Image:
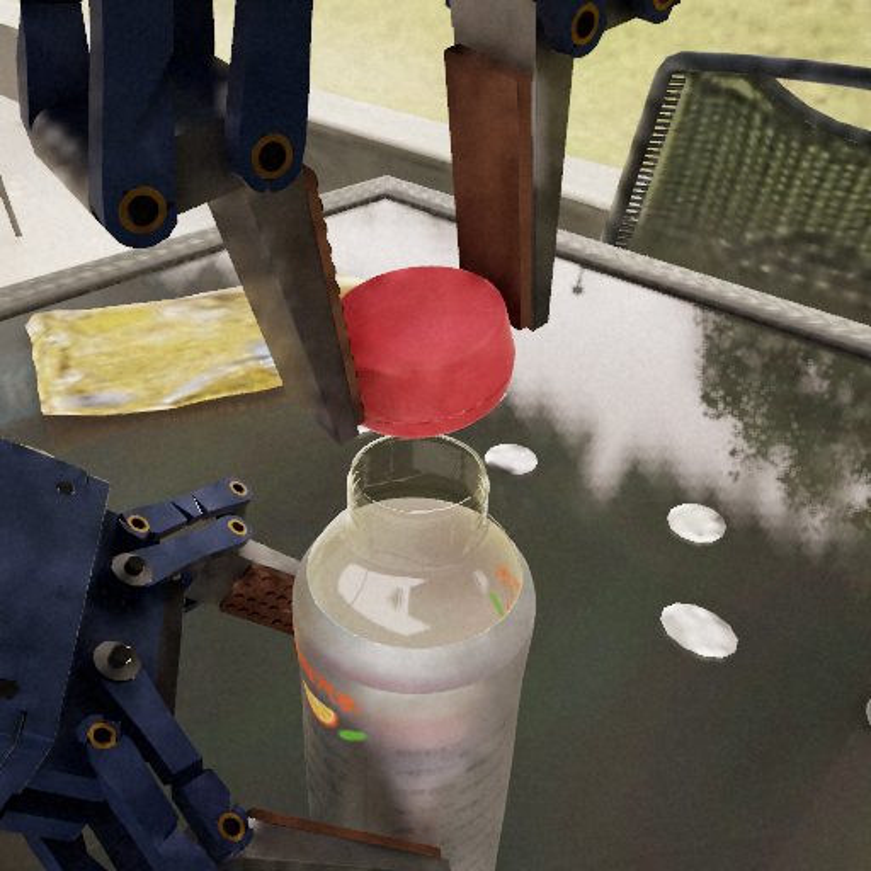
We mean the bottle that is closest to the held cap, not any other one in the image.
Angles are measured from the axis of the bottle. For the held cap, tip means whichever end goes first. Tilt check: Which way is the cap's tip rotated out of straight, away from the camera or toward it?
The tip is rotated 9.3° away from the camera.
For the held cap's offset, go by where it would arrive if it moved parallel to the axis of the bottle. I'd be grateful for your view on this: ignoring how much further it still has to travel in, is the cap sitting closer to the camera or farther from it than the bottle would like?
farther
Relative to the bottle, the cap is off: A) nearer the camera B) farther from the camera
B
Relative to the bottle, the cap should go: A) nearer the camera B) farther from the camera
A
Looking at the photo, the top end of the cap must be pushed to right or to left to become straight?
right
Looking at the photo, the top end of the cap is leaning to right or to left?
left
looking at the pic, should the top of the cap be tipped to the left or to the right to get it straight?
right
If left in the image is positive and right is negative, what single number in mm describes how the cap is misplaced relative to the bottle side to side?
-1 mm
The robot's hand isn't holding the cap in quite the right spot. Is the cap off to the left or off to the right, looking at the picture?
It's off to the right.
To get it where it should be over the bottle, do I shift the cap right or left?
left
